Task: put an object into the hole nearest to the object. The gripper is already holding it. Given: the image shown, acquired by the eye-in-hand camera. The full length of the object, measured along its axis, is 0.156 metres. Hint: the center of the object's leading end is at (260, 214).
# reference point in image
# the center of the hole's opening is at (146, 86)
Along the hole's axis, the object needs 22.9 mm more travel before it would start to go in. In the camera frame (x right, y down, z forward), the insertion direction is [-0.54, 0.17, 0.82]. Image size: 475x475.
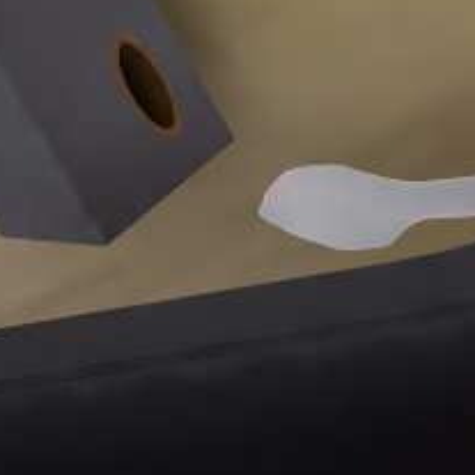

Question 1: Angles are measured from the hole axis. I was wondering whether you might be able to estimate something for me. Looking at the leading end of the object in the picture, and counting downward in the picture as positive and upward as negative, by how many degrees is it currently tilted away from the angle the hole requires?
+4°
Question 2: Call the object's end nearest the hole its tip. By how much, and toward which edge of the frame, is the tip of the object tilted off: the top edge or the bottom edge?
4° toward the bottom edge
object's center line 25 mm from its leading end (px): (454, 196)
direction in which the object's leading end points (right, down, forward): [-0.53, 0.24, 0.81]
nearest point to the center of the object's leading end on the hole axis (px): (280, 74)
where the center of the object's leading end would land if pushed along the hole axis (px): (125, 208)
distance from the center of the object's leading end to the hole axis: 11.2 mm
